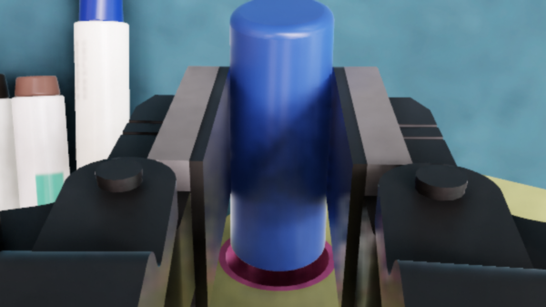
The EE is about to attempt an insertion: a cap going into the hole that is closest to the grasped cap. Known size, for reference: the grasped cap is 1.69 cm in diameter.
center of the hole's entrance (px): [276, 255]
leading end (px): [277, 241]
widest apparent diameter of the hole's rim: 103 px
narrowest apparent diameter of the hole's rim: 57 px
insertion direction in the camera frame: [0.04, 0.87, 0.49]
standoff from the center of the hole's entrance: 3.3 mm
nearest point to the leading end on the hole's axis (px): [277, 240]
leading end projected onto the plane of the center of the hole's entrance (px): [277, 257]
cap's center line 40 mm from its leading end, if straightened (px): [281, 21]
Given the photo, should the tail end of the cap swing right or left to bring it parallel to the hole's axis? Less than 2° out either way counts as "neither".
neither
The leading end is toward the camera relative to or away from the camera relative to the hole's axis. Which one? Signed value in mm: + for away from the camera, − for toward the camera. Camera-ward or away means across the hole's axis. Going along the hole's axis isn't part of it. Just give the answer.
-0.4
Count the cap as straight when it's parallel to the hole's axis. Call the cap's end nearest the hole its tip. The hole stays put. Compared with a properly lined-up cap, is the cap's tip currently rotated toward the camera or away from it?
The tip is rotated 5° away from the camera.
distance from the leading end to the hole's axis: 0.4 mm
